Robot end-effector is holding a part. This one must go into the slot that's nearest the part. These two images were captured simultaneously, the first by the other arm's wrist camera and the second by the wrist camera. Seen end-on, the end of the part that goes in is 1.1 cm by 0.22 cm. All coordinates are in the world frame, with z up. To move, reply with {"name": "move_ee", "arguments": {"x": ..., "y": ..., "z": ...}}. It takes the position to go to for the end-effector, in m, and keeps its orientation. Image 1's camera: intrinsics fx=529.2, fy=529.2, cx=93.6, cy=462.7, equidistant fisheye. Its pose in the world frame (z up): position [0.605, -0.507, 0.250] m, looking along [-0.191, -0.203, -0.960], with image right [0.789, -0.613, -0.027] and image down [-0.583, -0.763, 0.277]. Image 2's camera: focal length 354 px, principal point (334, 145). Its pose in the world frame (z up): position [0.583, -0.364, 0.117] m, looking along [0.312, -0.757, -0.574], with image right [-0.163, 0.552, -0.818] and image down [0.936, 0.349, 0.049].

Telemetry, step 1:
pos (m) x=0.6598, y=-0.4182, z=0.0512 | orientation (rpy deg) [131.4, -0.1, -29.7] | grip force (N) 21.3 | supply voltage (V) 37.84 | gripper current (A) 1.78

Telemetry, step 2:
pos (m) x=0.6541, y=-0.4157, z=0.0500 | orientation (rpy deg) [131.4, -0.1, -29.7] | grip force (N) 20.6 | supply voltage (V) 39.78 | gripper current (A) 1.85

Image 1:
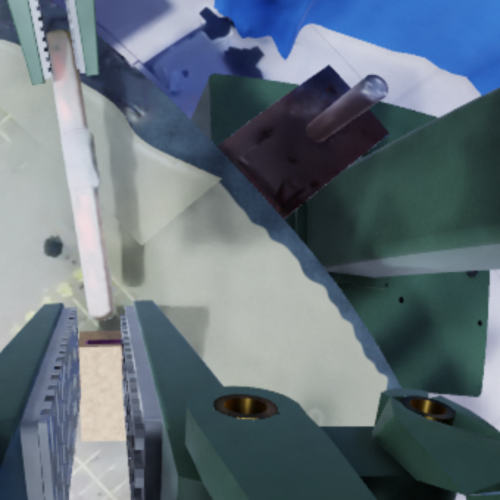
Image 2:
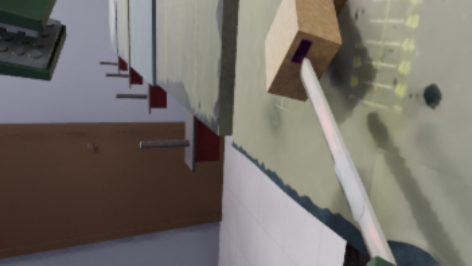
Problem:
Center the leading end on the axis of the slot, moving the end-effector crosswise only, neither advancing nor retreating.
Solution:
{"name": "move_ee", "arguments": {"x": 0.6543, "y": -0.4159, "z": 0.0499}}
